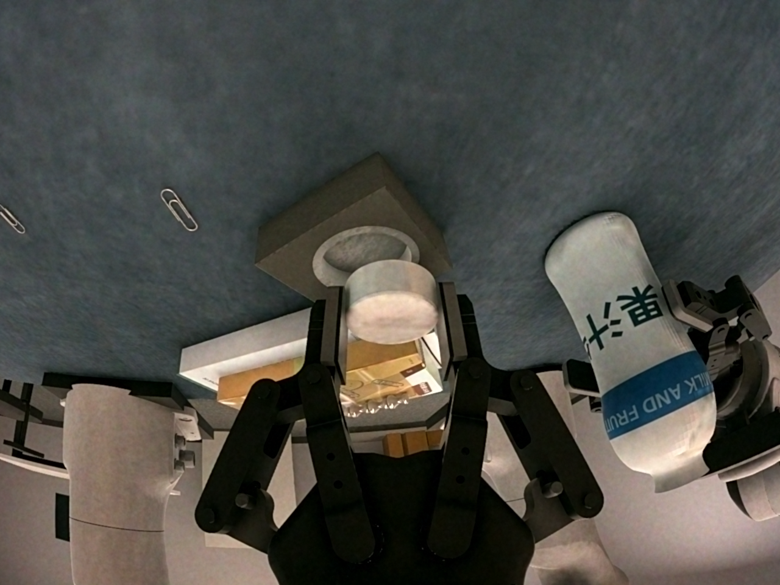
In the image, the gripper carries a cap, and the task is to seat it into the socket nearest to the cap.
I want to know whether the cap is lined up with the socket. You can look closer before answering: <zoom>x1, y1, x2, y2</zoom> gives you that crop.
<zoom>250, 160, 490, 400</zoom>
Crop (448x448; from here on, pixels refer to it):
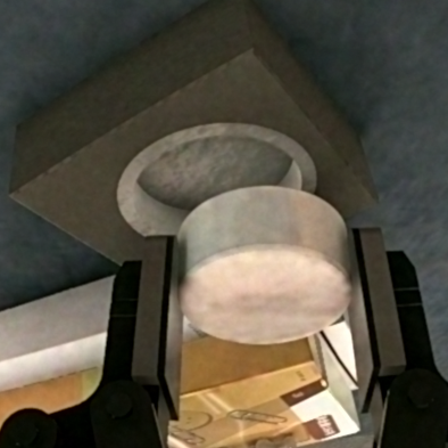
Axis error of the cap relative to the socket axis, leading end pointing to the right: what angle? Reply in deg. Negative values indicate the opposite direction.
6
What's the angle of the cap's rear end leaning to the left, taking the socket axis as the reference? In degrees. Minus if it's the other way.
6
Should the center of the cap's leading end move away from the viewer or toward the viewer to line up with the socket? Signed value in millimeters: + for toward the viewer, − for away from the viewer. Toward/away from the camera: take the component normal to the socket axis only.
4.9
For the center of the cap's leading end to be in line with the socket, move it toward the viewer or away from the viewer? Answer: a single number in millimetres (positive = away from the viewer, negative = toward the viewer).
-4.9
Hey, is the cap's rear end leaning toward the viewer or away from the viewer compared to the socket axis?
Toward
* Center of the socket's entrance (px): (217,193)
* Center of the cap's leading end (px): (262,242)
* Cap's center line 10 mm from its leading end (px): (264,276)
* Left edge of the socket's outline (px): (134,207)
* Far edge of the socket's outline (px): (226,240)
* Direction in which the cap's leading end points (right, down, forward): [-0.04, -0.79, 0.61]
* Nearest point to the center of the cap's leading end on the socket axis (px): (223,236)
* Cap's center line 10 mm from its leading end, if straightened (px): (268,278)
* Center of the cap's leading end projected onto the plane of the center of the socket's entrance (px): (255,200)
